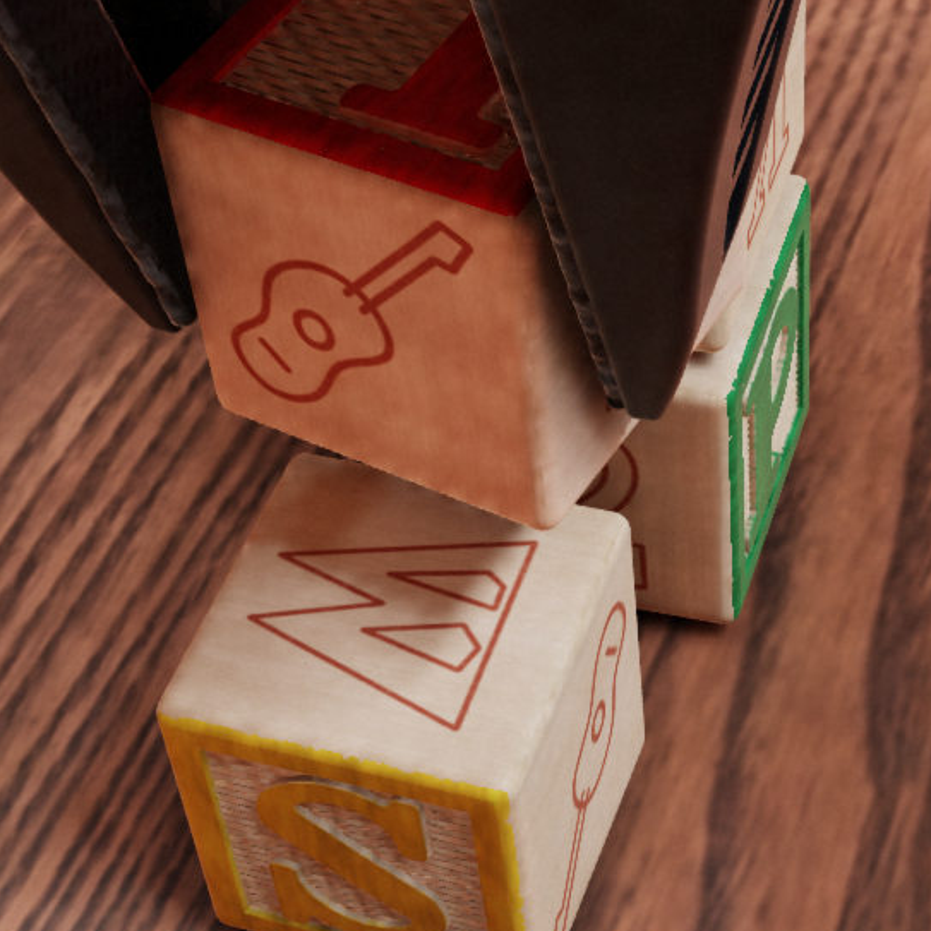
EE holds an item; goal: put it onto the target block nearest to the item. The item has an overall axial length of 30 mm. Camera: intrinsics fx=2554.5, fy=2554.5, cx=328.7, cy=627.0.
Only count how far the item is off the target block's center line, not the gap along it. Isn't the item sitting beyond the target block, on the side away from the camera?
Yes
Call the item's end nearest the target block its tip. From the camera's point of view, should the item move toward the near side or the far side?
Toward the near side.
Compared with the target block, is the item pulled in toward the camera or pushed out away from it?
Pushed out
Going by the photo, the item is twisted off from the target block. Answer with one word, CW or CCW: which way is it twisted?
CW
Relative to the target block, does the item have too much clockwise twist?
Yes.
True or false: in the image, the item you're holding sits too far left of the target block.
False
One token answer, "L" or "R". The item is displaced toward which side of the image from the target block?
R
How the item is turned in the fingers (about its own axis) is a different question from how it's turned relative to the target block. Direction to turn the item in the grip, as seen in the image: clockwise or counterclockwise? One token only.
counterclockwise
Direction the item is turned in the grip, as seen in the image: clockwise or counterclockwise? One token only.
clockwise
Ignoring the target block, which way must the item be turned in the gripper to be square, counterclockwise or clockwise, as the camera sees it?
It must be turned counterclockwise in the gripper.
